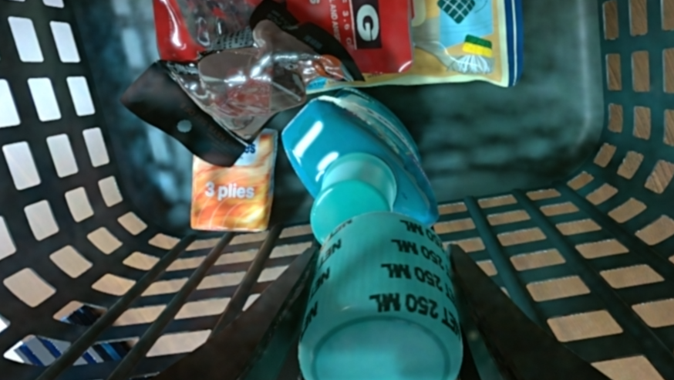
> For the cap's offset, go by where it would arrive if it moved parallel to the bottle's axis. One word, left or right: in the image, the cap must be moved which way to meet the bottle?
left
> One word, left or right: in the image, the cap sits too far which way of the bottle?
right
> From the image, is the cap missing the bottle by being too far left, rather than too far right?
No
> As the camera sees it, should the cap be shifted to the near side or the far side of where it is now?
the near side
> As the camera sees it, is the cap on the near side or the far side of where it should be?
the far side
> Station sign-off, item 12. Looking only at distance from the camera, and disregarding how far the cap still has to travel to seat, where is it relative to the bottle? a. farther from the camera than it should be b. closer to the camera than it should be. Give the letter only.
a
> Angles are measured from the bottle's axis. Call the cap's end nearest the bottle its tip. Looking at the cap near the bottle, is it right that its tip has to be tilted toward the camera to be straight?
No
